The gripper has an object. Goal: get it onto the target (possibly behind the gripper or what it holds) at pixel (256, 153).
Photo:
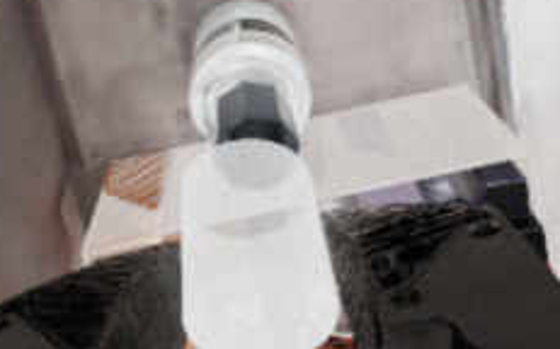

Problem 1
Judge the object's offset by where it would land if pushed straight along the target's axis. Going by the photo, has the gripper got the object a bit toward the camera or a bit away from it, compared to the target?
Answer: A bit toward the camera, 11.7 mm.

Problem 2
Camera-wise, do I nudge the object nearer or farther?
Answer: farther

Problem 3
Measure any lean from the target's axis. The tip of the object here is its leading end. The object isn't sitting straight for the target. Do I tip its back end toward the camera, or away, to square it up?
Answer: Toward

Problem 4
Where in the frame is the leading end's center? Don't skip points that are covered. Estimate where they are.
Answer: [246, 190]

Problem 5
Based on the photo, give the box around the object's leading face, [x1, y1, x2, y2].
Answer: [180, 139, 311, 237]

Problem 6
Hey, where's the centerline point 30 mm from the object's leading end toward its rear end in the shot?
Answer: [258, 295]

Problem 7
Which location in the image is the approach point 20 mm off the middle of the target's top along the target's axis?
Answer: [259, 187]

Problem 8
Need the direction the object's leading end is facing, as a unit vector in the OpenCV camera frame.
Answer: [-0.05, -0.48, 0.87]

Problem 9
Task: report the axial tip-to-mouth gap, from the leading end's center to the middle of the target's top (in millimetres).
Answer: 41.6 mm

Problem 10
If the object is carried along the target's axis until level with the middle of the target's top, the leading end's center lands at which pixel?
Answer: [240, 117]

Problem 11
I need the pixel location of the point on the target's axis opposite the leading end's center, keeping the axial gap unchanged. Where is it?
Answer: [264, 232]

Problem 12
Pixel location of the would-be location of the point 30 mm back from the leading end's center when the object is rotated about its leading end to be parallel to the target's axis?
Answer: [251, 266]
